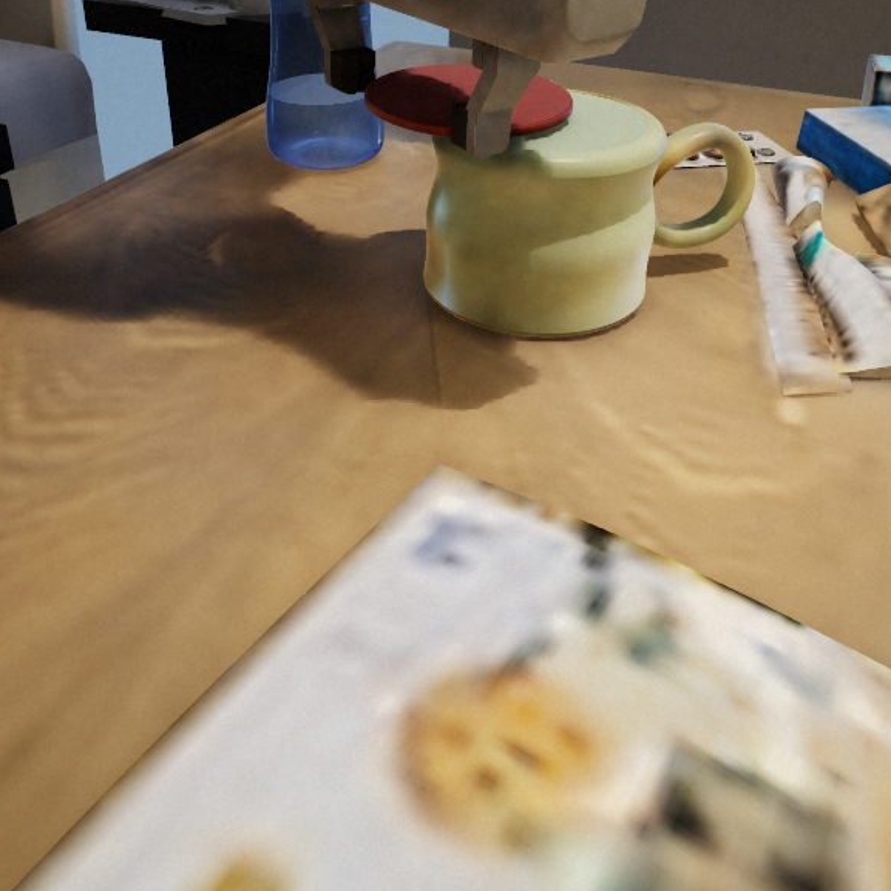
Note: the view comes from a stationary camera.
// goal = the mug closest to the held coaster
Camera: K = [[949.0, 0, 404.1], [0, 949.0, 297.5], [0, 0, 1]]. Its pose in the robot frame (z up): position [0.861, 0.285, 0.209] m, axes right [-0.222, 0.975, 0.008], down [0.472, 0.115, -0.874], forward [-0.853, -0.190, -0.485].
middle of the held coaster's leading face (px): [468, 102]
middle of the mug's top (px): [548, 117]
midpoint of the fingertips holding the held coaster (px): [409, 119]
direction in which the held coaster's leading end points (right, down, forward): [-0.02, 0.87, 0.50]
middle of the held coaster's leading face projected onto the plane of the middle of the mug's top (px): [467, 109]
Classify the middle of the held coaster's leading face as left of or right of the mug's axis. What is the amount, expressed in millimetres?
34.7 mm left
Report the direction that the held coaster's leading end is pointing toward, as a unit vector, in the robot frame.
[-0.01, -0.02, -1.00]
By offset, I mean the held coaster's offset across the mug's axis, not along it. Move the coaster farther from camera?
No
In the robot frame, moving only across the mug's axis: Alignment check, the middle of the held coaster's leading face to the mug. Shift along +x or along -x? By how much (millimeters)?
2.2 mm +x
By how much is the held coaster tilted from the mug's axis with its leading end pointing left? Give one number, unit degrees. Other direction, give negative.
+1
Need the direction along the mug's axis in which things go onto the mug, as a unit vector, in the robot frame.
[0.00, 0.00, -1.00]
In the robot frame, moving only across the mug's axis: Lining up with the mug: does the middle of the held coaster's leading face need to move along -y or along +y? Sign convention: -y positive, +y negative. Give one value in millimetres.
-35.2
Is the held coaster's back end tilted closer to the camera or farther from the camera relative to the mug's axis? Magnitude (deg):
1° closer
